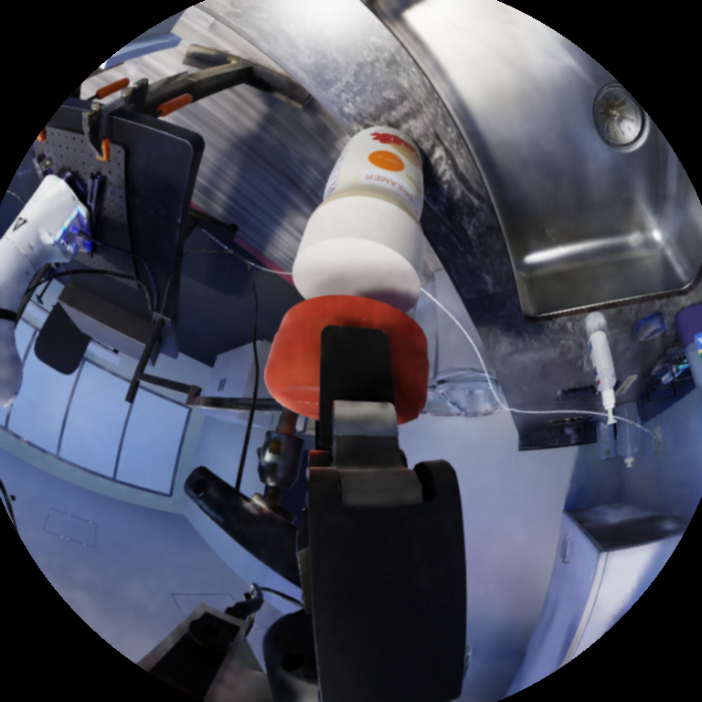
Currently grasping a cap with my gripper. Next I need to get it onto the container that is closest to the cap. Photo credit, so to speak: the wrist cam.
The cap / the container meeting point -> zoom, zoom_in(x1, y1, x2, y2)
zoom_in(230, 180, 480, 430)
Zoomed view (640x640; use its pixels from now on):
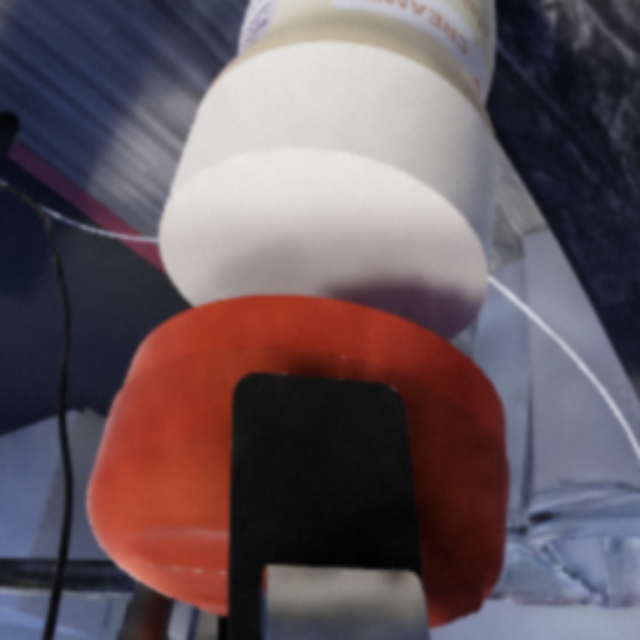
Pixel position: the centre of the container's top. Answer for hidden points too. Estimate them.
(319, 276)
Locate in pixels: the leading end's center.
(314, 419)
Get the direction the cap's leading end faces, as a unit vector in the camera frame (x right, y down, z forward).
[0.15, -0.86, 0.48]
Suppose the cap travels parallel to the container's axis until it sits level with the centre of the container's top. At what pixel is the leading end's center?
(333, 312)
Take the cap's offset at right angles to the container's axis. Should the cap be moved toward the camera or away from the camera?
toward the camera
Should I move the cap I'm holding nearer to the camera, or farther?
I should move it nearer.
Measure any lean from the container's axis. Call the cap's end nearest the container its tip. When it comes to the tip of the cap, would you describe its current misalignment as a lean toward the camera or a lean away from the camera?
Away
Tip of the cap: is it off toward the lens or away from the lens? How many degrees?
Away from the lens, 3.7°
